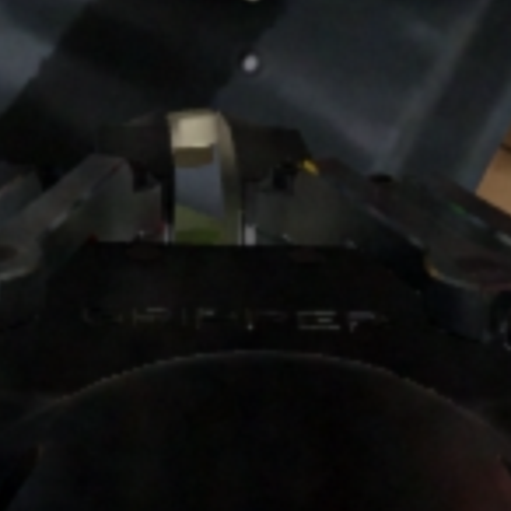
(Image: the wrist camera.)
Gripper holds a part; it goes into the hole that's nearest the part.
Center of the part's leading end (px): (194, 164)
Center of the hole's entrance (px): (189, 238)
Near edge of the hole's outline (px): (190, 247)
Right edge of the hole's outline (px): (224, 234)
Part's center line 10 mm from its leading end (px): (188, 114)
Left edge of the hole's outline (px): (155, 242)
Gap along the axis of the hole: 12 mm
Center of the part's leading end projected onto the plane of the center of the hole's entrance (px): (202, 226)
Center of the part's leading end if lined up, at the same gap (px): (181, 173)

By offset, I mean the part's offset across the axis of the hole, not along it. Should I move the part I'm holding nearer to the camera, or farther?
I should move it nearer.

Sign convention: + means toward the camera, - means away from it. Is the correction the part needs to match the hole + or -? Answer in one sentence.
The correction is +.
